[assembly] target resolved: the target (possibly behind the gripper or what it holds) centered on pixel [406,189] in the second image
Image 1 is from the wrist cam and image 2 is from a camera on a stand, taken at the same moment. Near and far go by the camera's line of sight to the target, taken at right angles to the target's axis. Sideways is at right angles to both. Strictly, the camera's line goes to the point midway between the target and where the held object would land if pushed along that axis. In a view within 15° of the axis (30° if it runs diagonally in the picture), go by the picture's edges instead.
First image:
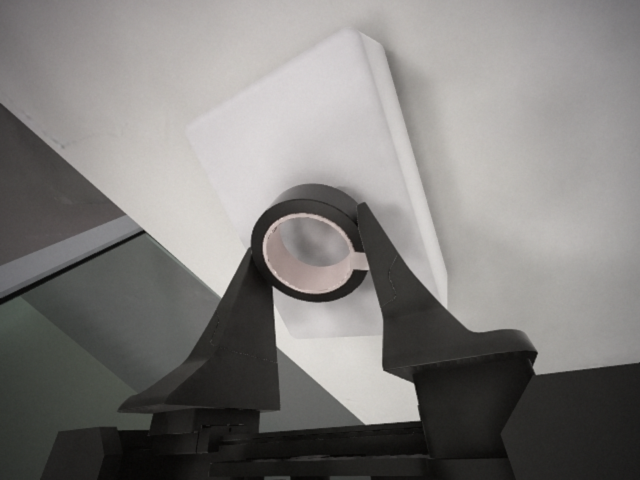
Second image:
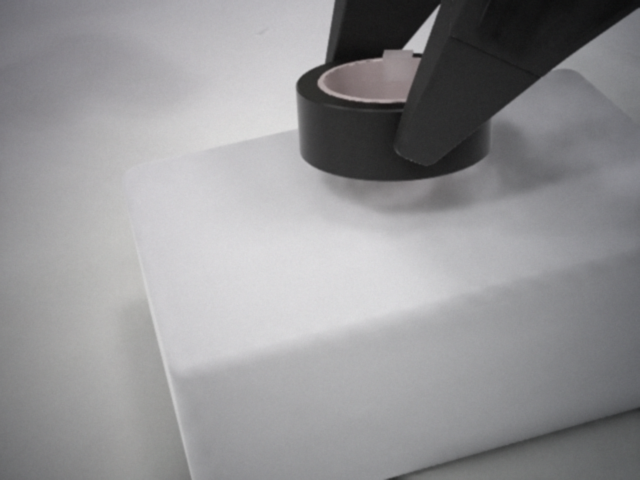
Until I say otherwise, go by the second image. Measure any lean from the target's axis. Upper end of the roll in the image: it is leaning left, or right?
right

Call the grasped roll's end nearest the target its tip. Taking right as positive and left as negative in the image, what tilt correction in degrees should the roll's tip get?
3°

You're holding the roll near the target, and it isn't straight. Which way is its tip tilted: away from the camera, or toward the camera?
toward

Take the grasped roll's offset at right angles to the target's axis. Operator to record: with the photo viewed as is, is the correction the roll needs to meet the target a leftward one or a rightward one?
Rightward

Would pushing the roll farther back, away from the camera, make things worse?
Yes

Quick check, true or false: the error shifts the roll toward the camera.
False

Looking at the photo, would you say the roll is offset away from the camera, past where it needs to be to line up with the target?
Yes
